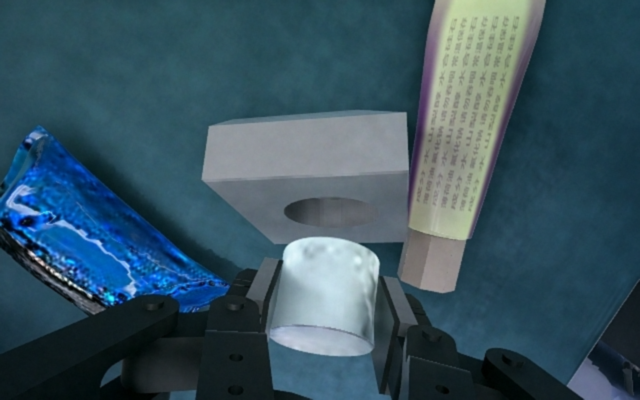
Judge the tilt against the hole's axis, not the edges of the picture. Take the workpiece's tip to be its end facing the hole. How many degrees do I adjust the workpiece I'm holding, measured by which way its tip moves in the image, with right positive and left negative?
-5°

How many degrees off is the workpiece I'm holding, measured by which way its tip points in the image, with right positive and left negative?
5°

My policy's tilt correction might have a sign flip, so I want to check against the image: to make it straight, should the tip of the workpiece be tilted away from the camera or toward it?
The tip should be tilted toward the camera.

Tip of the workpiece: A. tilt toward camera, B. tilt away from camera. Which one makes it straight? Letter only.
A

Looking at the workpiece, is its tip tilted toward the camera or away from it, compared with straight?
away
